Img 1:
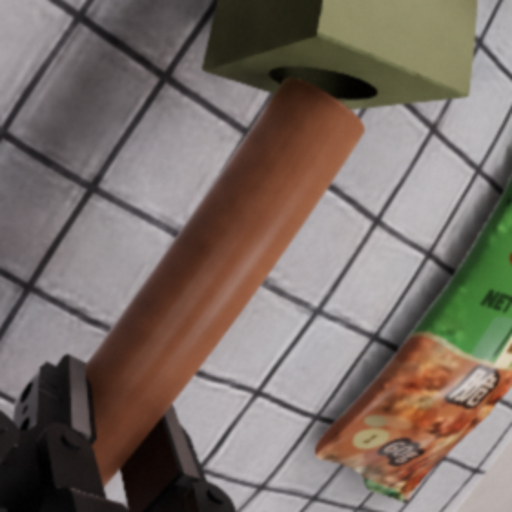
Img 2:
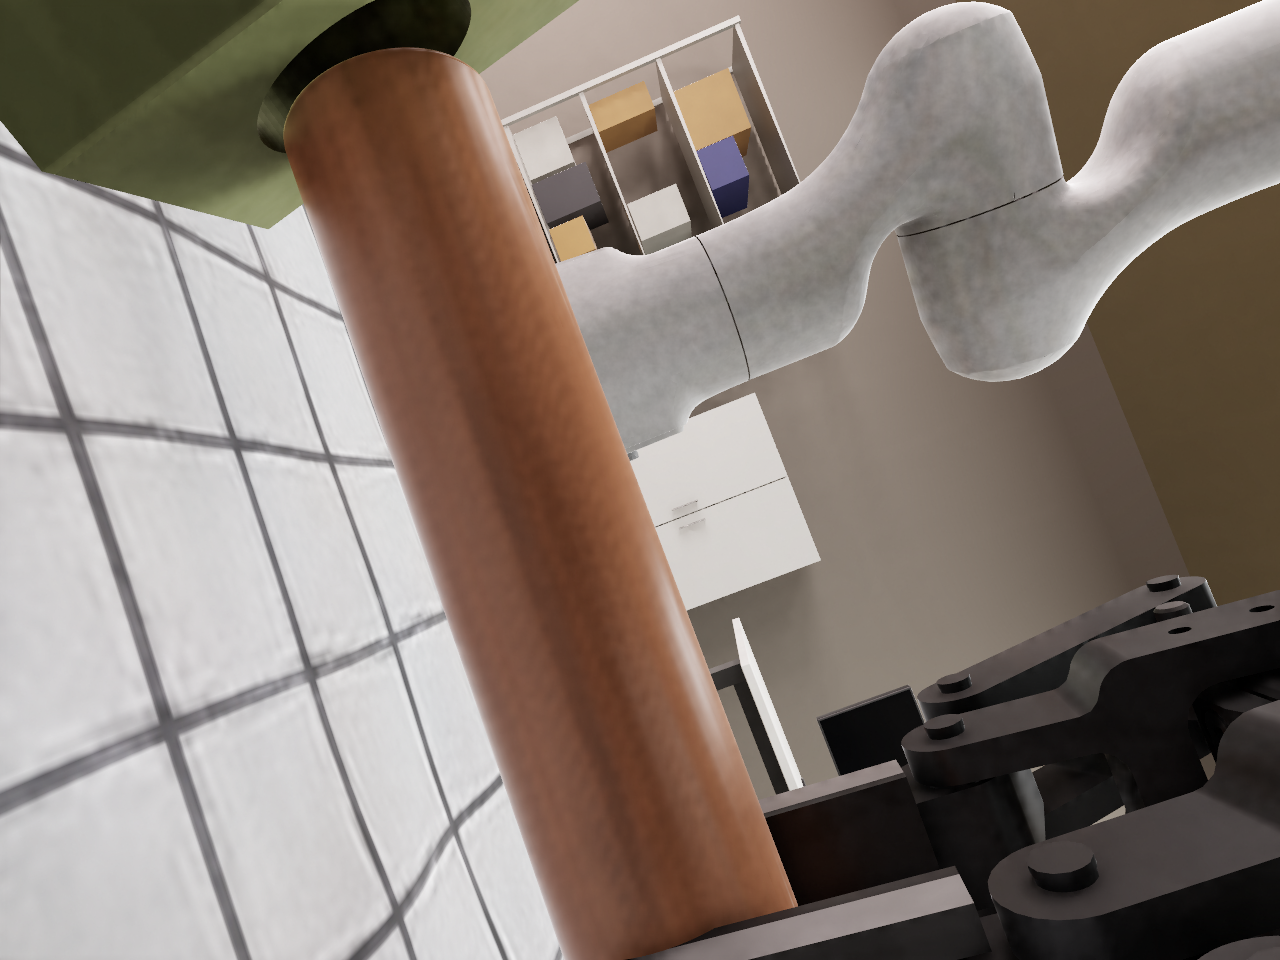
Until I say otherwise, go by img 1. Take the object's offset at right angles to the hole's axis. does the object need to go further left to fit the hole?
yes
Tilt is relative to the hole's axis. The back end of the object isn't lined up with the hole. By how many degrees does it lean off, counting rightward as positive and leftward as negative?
-23°
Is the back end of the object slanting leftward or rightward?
It slants leftward.
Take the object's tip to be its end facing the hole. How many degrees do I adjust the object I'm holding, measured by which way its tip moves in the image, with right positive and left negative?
-23°
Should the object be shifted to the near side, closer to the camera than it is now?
Yes
